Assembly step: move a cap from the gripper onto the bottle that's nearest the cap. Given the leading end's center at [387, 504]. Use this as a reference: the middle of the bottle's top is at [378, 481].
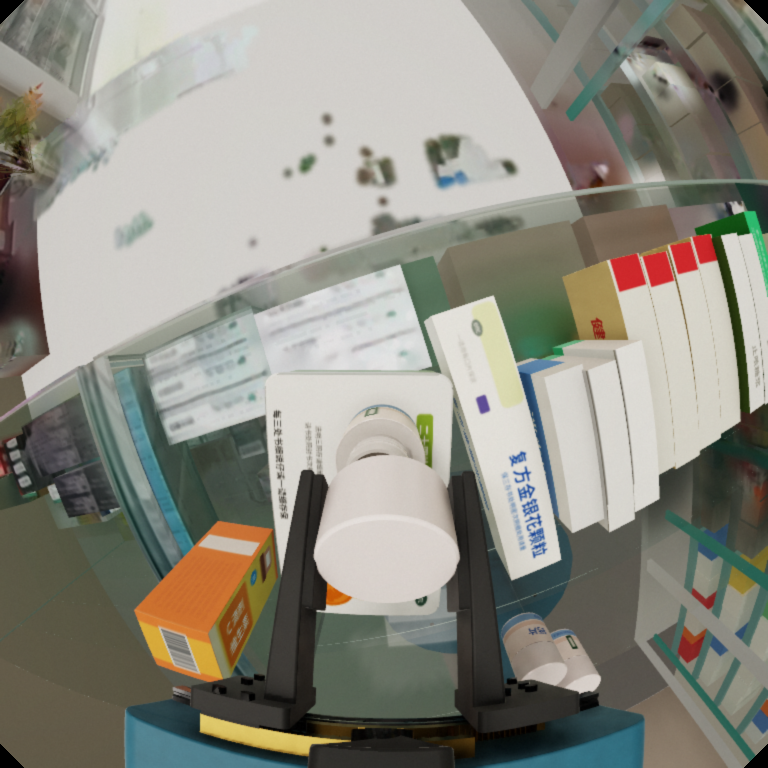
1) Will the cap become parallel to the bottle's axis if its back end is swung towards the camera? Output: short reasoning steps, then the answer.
If it were straight, the cap would be seen about 25° from end-on
It's seen about 43° from end-on
Its back end leans 43 - 25 = 18° away from the camera, so its leading end points towards the camera
Final answer: yes

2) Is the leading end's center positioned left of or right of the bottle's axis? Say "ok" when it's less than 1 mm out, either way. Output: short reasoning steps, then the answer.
Leading end at [387, 504], bottle at [378, 481]
Gap along the axis ≈ 20.2 mm
Pushed straight on, it lands at [388, 481]
Its miss has a component of 9.9 px right
Scale that way ≈ 2.62 px/mm
Offset = 9.9 / 2.62 = 3.8 mm
Final answer: right
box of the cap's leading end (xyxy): [326, 454, 448, 543]
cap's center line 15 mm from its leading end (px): [387, 537]
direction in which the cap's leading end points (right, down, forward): [0.02, -0.40, 0.92]
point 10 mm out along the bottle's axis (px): [377, 491]
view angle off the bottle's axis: 22°
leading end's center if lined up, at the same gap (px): [376, 503]
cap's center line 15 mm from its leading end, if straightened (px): [387, 525]
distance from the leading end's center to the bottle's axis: 3.8 mm
